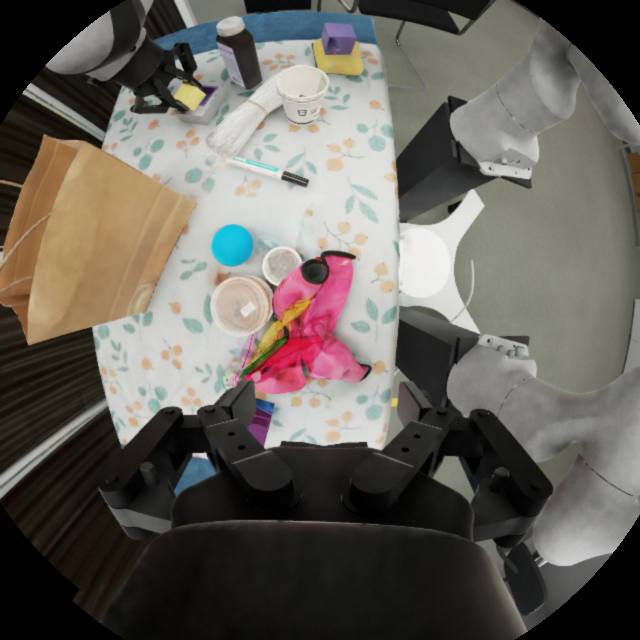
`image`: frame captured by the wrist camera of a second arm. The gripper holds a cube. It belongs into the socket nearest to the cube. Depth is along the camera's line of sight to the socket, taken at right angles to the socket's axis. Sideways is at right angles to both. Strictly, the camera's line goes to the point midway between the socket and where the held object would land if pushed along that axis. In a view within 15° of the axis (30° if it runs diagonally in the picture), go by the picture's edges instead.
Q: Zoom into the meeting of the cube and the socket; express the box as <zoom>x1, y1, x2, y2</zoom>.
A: <zoom>140, 50, 240, 150</zoom>
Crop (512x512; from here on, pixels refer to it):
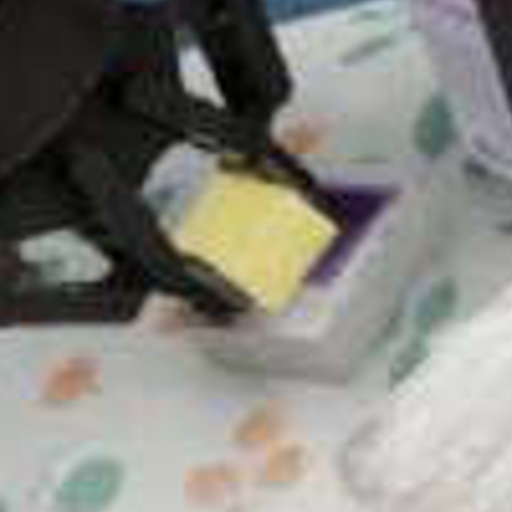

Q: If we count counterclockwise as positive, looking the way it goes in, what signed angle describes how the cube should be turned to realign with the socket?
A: 10.0°

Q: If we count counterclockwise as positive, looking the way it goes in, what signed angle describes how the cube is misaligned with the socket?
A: -10.0°

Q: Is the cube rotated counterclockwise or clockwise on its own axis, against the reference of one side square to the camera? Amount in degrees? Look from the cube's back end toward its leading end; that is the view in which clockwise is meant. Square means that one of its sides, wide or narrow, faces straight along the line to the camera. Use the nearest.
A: Counterclockwise, 15.6°

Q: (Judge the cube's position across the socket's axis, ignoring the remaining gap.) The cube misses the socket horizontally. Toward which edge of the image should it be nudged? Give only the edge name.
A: right

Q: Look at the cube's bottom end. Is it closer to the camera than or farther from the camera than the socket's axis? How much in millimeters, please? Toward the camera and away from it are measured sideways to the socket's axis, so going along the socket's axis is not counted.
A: Hard to tell from this view: probably between 16 mm closer and 3 mm closer. I'd look again from closer, or from another side.
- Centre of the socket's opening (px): (310, 230)
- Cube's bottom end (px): (273, 259)
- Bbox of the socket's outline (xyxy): [235, 186, 386, 277]
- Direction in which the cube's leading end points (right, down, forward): [0.07, -0.31, 0.95]

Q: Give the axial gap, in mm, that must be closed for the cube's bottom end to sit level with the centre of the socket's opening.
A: Hard to tell at this size: roughly 0 to 49 mm. A closer look would help.
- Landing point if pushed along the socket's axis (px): (277, 266)
